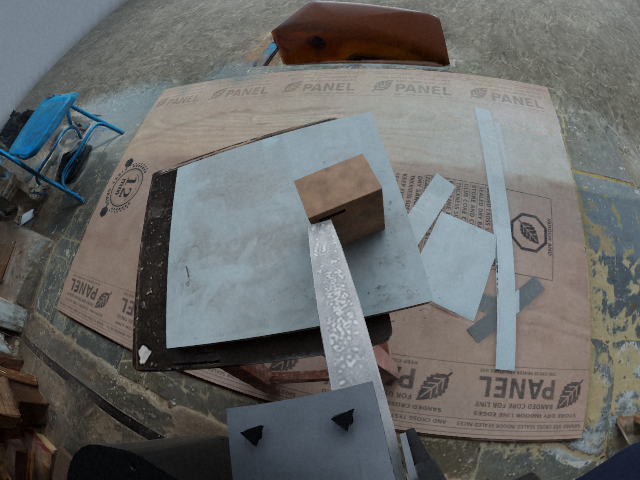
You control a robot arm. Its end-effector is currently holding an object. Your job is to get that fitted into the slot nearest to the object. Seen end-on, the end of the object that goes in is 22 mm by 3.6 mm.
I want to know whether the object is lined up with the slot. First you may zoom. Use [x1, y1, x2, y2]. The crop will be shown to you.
[260, 190, 370, 300]
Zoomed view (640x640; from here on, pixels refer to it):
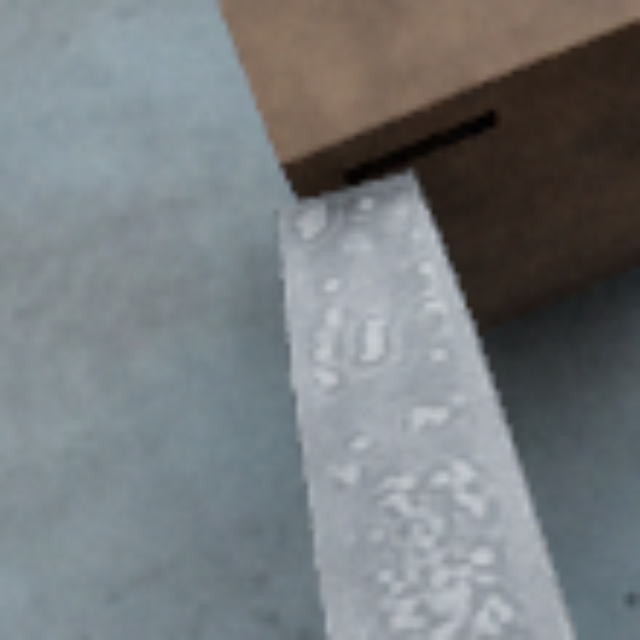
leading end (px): (346, 197)
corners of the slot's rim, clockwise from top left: (340, 173), (495, 109), (499, 124), (346, 187)
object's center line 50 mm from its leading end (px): (413, 481)
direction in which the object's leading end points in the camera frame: [-0.16, -0.69, 0.70]
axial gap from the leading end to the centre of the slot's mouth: 3.4 mm
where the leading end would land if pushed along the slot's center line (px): (338, 177)
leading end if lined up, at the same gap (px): (429, 168)
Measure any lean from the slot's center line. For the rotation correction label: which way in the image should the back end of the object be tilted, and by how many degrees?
Right, 5°
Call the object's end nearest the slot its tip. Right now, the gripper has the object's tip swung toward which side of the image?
Right
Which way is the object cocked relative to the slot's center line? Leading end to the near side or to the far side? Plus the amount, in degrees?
far side, 17°
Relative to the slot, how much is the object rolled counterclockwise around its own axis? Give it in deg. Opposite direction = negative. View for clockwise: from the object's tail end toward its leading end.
-4
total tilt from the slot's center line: 18°
